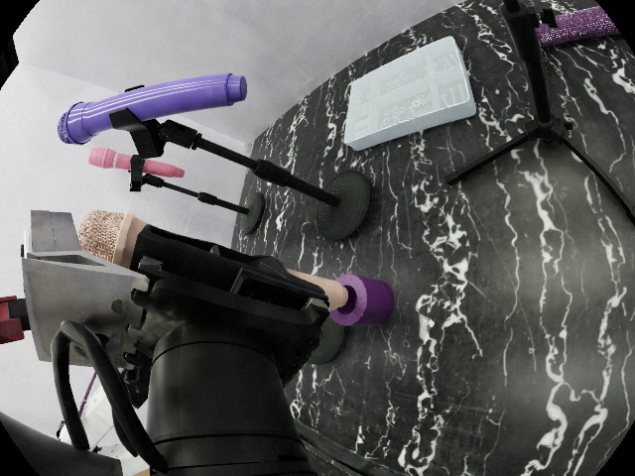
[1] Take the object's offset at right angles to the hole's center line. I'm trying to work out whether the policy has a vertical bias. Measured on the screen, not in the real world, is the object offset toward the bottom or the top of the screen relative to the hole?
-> Top

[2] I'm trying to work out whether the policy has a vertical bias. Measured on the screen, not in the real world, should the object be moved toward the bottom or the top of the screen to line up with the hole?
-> Bottom
